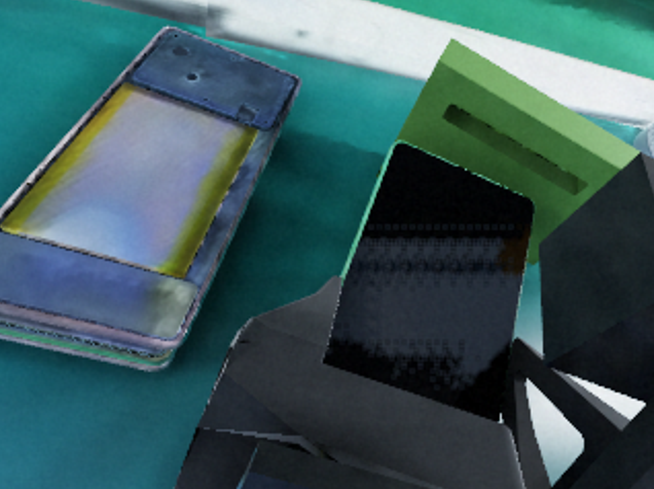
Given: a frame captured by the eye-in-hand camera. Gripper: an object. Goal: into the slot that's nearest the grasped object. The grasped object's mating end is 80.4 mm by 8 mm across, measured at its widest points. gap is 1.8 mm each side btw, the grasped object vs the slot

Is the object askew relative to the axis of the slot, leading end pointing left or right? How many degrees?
Left, 4 degrees
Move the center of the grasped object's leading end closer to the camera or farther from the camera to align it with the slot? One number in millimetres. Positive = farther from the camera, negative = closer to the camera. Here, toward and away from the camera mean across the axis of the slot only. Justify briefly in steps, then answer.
Leading end at [465, 172], slot at [515, 150]
Gap along the axis ≈ 21.4 mm
Pushed straight in, it lands at [475, 146]
Its miss has a component of 7.2 px farther from the camera
Scale that way ≈ 1.47 px/mm
Offset = 7.2 / 1.47 = 4.9 mm
=> -4.9
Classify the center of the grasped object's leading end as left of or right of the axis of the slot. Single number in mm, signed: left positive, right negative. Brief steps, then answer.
Leading end at [465, 172], slot at [515, 150]
Gap along the axis ≈ 21.4 mm
Pushed straight in, it lands at [475, 146]
Its miss has a component of 38.9 px left
Scale that way ≈ 1.91 px/mm
Offset = 38.9 / 1.91 = 20.4 mm
=> 20.4
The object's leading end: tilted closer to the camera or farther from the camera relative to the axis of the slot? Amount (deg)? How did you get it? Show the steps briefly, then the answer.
If it were straight, the object would be seen about 44° from end-on
It's seen about 58° from end-on
Its back end leans 58 - 44 = 14° farther from the camera, so its leading end points closer to the camera
=> Closer, 14 degrees
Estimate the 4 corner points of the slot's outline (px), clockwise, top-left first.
[450, 102], [589, 184], [575, 196], [441, 117]
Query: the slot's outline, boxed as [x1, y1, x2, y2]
[441, 102, 589, 196]
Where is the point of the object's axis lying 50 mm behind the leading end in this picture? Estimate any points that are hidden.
[441, 263]
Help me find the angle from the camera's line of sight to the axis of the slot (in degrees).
40 degrees
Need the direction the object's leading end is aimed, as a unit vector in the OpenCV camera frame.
[0.27, -0.85, 0.46]
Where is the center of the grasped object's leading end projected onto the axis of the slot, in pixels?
[507, 177]
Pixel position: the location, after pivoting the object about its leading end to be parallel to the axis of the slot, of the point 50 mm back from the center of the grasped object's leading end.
[436, 247]
